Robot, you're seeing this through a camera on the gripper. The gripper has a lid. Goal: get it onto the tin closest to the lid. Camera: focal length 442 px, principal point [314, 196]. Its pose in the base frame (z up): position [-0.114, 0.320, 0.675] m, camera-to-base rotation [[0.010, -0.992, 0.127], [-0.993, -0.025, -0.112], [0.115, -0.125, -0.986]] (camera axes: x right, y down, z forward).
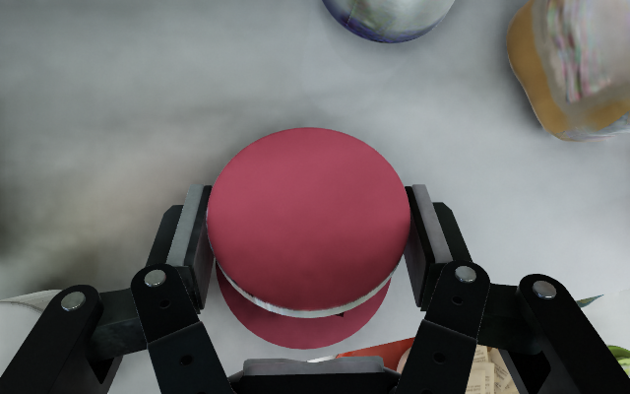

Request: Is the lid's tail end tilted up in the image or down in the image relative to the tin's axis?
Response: up
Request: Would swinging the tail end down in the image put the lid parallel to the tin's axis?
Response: yes
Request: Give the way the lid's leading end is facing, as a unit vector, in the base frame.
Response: [-0.36, -0.11, -0.93]
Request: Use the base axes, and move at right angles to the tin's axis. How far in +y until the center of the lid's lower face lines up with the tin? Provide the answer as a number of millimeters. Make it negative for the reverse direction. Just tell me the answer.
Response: -0.9
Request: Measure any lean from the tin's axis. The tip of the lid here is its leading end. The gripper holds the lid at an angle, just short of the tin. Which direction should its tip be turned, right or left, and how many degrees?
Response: Left, 6 degrees
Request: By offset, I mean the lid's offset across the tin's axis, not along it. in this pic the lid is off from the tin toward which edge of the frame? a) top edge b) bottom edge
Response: a
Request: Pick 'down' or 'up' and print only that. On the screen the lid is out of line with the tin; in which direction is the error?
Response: up
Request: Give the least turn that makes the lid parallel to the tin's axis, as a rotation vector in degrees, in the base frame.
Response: [6, -21, 0]
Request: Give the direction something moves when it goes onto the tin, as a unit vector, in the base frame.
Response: [0.00, 0.00, -1.00]
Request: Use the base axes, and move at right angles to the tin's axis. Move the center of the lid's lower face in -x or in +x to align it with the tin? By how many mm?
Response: 12.5 mm -x
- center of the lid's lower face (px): [308, 219]
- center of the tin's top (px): [306, 256]
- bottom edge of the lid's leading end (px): [308, 318]
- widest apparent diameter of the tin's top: 182 px
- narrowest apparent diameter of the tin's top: 177 px
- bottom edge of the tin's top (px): [306, 350]
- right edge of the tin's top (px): [394, 256]
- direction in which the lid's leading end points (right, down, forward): [0.00, 0.48, 0.88]
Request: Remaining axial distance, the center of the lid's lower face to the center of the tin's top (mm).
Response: Can't tell exactly when looking along the axis: about 8 to 25 mm. A side view would help.
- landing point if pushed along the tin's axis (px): [304, 222]
